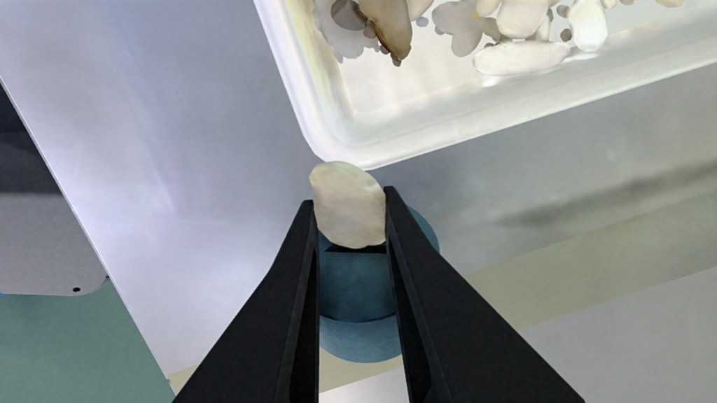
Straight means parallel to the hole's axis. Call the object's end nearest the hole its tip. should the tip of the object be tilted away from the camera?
no
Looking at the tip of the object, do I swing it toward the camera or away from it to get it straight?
Toward
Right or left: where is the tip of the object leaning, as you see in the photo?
right
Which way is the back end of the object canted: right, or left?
It's canted left.
